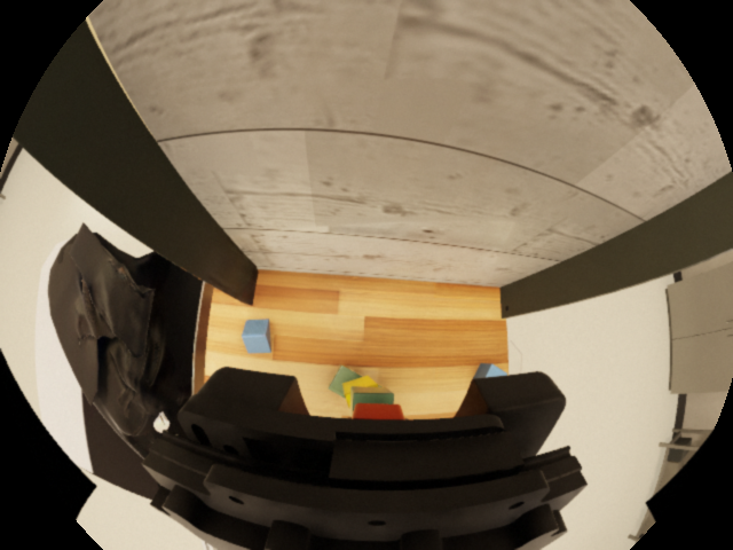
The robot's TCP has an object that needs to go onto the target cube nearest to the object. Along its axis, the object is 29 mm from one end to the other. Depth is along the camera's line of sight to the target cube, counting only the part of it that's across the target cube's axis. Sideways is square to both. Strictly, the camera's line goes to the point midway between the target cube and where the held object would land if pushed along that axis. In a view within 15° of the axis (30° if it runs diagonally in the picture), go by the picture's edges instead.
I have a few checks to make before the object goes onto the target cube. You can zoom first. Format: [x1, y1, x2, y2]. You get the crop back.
[310, 360, 430, 480]
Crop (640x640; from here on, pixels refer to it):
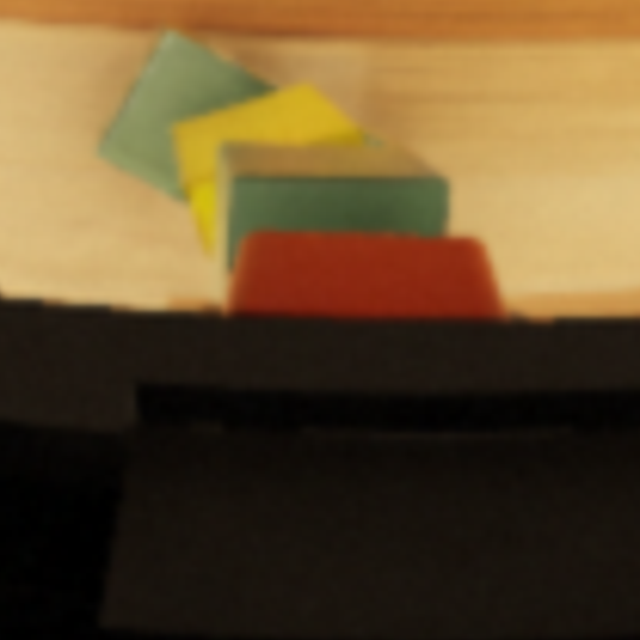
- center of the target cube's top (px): (337, 281)
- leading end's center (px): (359, 342)
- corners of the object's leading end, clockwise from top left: (239, 226), (490, 234), (475, 447), (232, 440)
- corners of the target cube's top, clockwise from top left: (230, 174), (453, 178), (441, 380), (220, 380)
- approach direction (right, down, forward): [-0.12, 0.26, 0.96]
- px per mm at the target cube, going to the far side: 7.0
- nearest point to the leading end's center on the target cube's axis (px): (359, 318)

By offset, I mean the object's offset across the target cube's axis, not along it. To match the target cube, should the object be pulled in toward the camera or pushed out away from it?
Pulled in

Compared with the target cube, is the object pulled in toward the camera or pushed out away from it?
Pushed out

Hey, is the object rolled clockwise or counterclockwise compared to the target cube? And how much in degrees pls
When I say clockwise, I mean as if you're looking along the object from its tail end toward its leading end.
counterclockwise, 1°

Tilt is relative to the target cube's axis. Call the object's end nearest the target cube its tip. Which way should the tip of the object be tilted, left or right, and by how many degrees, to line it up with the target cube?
Left, 10 degrees

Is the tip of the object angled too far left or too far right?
Too far right
